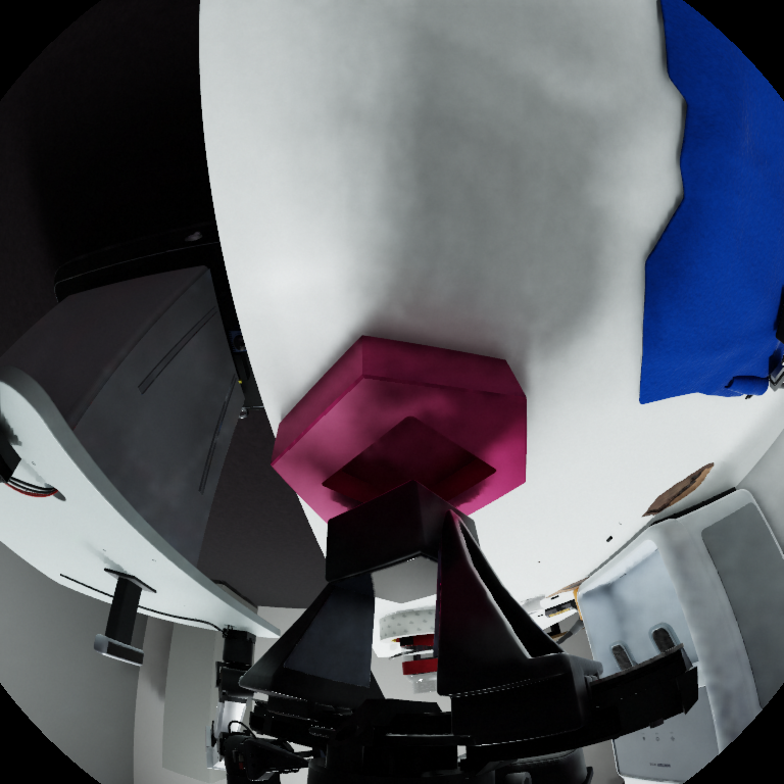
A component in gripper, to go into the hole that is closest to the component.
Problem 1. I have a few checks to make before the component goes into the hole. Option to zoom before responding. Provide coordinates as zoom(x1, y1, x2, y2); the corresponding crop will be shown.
zoom(200, 350, 550, 700)
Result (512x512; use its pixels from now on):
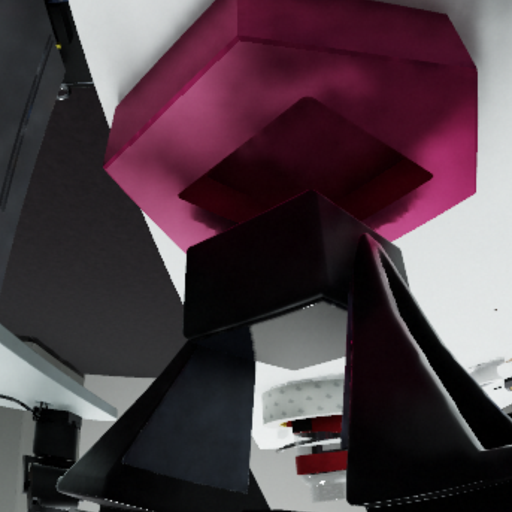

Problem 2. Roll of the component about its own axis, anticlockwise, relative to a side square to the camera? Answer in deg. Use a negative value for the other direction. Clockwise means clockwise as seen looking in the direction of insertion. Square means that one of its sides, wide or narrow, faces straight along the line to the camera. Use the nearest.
35

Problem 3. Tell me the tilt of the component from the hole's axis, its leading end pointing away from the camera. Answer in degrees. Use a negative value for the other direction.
1

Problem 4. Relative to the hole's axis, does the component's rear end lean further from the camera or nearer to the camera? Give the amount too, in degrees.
nearer, 1°

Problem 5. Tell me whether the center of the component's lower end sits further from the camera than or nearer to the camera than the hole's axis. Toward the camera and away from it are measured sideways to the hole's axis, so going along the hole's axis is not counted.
further

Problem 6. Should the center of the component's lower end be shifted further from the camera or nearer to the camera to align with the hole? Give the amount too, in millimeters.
nearer, 21.0 mm

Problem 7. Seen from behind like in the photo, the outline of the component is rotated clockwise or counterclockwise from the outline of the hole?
clockwise

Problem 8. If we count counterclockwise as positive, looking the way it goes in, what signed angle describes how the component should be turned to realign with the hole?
8°
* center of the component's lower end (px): [297, 249]
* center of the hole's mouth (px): [308, 189]
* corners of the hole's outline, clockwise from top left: [174, 196], [306, 93], [436, 176], [309, 250]
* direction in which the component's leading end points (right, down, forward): [-0.06, -0.63, 0.77]
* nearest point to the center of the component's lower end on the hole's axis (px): [311, 212]
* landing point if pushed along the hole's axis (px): [294, 227]
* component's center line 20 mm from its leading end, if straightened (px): [303, 308]
